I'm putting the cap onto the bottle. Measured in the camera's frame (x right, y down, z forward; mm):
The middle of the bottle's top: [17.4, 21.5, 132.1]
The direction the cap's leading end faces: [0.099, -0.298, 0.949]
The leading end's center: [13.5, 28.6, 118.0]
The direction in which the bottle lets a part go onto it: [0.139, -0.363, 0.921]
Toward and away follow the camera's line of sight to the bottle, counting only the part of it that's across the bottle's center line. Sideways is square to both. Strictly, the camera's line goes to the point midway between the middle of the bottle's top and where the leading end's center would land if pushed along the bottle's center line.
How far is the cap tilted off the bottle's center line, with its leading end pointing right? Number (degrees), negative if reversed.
-2
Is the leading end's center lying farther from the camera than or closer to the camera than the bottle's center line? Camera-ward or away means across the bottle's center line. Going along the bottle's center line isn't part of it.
farther
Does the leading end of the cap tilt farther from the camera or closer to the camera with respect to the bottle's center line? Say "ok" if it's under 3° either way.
farther
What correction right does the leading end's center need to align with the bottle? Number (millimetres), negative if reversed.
2
